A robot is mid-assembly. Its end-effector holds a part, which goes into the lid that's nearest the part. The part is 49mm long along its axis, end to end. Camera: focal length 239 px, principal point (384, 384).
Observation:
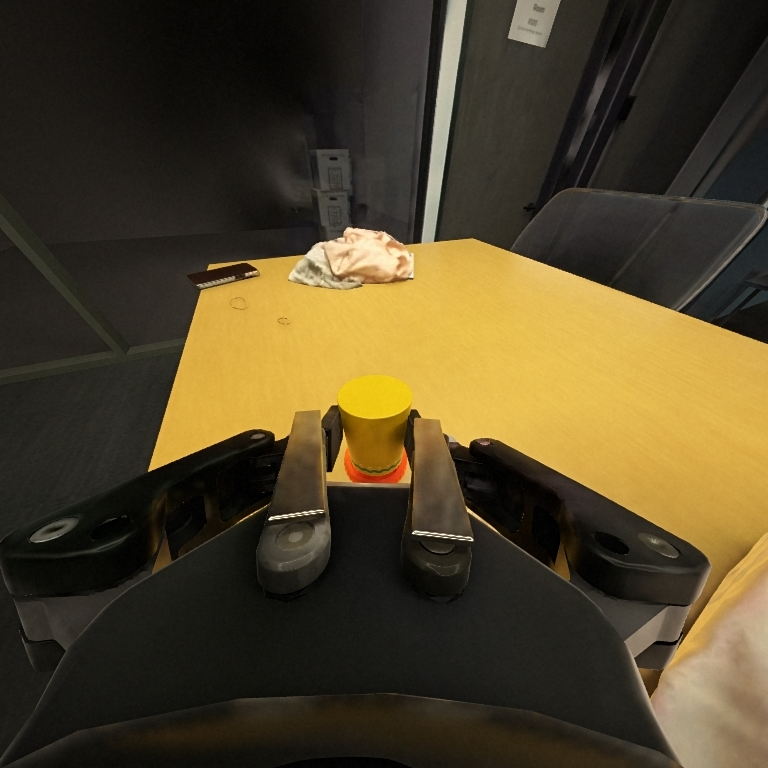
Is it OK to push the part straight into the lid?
Not yet. Tilt the part's upper end 11° toward the camera, pivoting on its bottom. Move the part 13 mm away from the camera. Then guide it straight in.
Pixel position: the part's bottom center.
(376, 454)
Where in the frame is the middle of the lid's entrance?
(375, 455)
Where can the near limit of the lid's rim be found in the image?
(376, 480)
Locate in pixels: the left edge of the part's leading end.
(350, 454)
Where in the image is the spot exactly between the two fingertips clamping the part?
(374, 423)
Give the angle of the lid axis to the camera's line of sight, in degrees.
30
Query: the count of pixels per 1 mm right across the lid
1.3
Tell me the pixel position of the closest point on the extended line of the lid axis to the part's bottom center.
(375, 437)
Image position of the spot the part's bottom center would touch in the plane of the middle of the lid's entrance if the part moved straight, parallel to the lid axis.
(376, 471)
